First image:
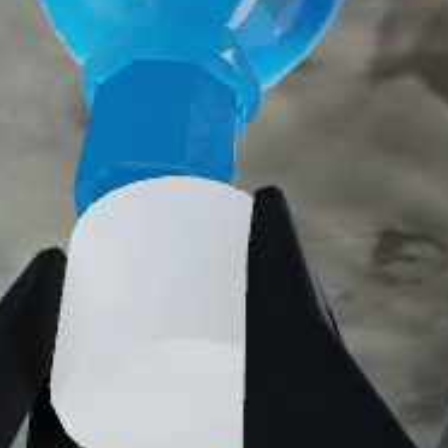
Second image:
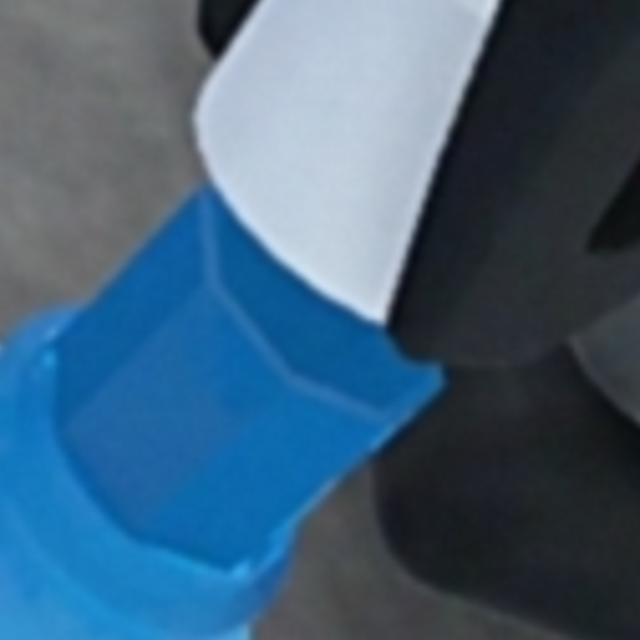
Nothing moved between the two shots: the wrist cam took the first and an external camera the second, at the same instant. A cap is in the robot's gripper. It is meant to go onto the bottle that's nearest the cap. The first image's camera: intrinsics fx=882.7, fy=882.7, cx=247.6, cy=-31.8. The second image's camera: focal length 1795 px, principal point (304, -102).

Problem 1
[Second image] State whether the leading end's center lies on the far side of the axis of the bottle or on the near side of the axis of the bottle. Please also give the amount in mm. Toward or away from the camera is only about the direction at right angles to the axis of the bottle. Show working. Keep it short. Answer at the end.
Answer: The second image: leading end at (363, 194), bottle at (321, 287)
The first image: leading end at (176, 250), bottle at (153, 211)
Let g be the gap along the axis, d the offset away from the second image's camera, and s the offset downward in the second image
s ≈ -2.9 mm
In the second image it looks 7.5 mm out along the axis: 0.84 g + 0.54 d + 0.01 s = 7.5
In the first image it looks 4.2 mm across the axis (right is positive): 0.86 d - 0.5 s = 4.2
Solving: g = 6.9 mm, d = 3.2 mm
Answer: far side, 3.2 mm
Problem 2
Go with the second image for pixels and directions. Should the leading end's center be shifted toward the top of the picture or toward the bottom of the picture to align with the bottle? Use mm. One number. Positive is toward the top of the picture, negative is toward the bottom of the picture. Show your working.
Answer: Leading end at (363, 194), bottle at (321, 287)
Gap along the axis ≈ 6.9 mm
Pushed straight on, it lands at (311, 246)
Its miss has a component of 37.0 px toward the top of the picture
Scale that way ≈ 12.53 px/mm
Offset = 37.0 / 12.53 = 3.0 mm
Answer: -3.0
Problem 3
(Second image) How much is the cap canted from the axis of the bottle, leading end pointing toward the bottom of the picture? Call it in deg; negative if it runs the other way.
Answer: 8
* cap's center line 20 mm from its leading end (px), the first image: (174, 378)
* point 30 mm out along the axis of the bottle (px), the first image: (123, 411)
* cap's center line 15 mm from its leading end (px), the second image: (464, 55)
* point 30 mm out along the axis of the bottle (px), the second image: (572, 43)
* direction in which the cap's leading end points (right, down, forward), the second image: [-0.50, 0.78, 0.38]
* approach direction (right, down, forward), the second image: [-0.61, 0.68, 0.41]
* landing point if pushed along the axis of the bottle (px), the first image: (181, 211)
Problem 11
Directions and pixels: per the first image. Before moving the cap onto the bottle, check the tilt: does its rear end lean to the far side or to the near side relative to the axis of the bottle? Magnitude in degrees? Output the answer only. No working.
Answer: near side, 7 degrees
